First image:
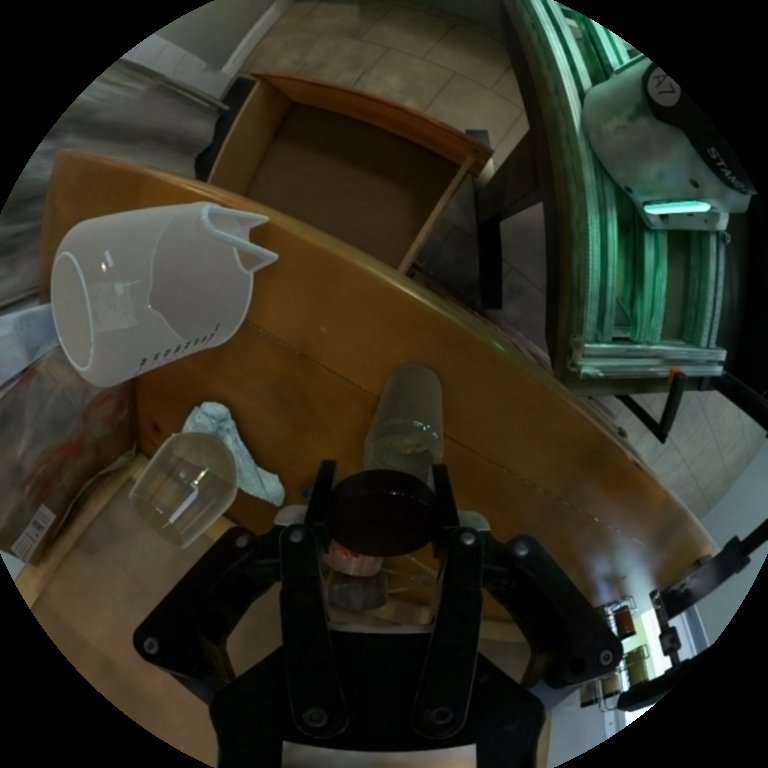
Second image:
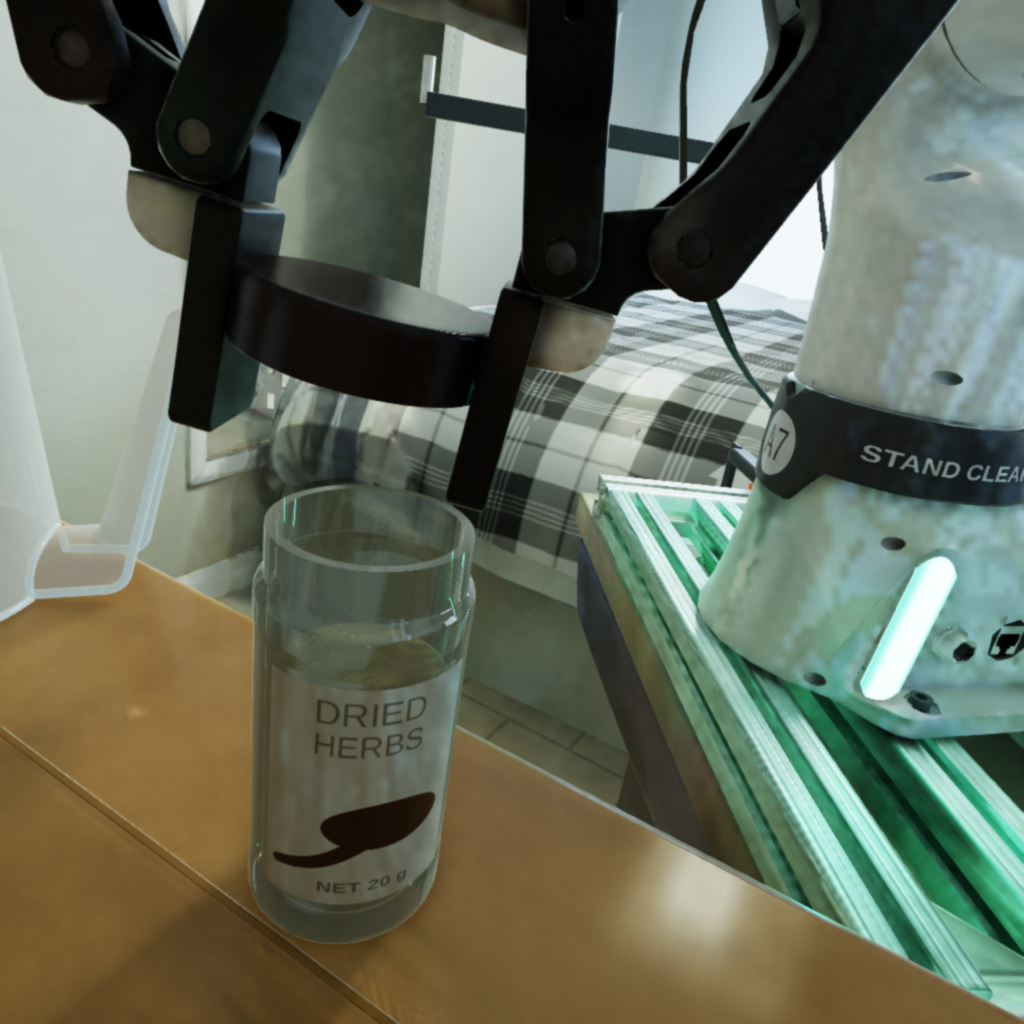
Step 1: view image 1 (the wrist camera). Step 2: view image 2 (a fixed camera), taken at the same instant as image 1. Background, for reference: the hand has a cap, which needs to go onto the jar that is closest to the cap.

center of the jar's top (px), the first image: (401, 466)
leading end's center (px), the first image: (382, 507)
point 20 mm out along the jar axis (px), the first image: (396, 496)
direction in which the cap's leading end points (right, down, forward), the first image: [0.01, -0.43, 0.90]
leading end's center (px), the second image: (360, 361)
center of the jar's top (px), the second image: (372, 523)
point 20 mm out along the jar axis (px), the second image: (381, 419)
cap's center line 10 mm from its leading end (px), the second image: (372, 304)
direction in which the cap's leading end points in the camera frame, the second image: [-0.28, 0.89, 0.37]
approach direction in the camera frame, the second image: [-0.15, 0.91, 0.38]
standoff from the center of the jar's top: 29.2 mm
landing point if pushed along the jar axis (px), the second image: (349, 514)
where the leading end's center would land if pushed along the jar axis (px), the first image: (391, 462)
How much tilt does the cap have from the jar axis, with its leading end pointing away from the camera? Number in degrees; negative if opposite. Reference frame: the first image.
1
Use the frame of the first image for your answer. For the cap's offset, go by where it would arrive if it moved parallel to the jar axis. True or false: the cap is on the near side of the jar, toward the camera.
True
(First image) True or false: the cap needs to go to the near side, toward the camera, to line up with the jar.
False
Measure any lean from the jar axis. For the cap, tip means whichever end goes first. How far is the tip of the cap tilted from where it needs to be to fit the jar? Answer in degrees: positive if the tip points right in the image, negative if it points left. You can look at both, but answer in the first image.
-8°
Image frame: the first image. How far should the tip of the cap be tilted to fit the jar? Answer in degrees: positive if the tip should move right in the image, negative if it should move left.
+8°
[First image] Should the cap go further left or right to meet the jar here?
right
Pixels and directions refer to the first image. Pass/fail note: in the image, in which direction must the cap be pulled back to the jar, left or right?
Right
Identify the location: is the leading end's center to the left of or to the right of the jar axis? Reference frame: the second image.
left
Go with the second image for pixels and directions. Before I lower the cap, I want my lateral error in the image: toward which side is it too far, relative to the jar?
The left.
